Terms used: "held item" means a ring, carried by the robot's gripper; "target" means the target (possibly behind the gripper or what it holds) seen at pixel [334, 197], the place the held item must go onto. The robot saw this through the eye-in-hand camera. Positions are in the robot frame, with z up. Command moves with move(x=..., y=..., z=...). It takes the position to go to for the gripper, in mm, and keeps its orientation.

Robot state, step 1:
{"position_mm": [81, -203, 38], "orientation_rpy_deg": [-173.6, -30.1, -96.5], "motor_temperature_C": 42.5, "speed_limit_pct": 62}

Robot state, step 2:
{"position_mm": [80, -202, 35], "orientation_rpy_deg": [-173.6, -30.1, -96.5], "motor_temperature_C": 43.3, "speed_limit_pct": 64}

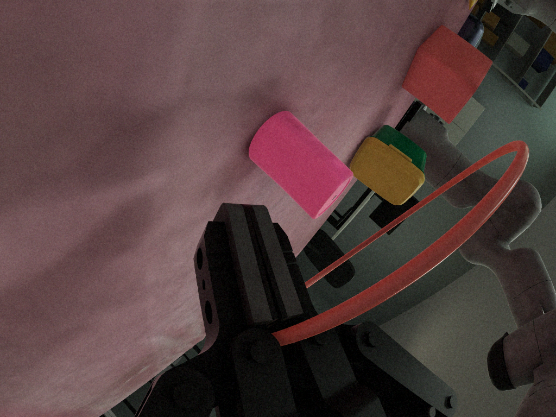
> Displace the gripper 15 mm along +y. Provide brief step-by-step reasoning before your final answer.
Now at [80, -202, 35]
Move by [0, 15, 0]
x: 80 + 0 = 80
y: -202 + 15 = -187
z: 35 + 0 = 35
So: move(x=80, y=-187, z=35)
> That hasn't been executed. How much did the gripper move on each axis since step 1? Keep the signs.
[-1, 1, -3]
